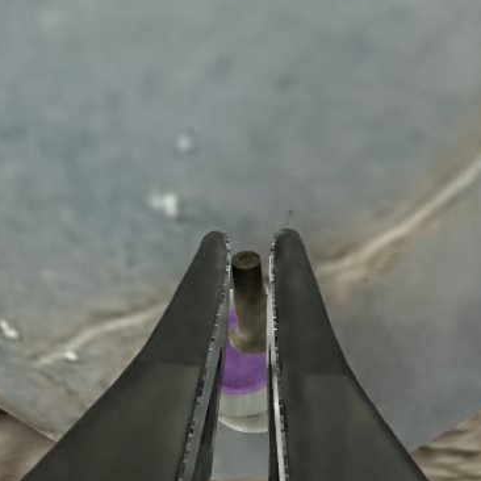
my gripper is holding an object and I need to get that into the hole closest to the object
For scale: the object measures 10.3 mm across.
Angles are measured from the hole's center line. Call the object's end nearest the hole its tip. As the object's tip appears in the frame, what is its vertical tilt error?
Tip tilted down

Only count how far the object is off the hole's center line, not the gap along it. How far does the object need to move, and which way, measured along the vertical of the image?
1.6 mm toward the bottom

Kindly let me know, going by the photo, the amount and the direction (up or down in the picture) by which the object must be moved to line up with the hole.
Down, 1.6 mm

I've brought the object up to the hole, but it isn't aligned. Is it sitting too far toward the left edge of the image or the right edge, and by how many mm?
The right edge, 3.7 mm

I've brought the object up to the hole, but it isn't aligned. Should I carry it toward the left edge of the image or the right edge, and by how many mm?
The left edge, 3.7 mm

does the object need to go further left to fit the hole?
yes
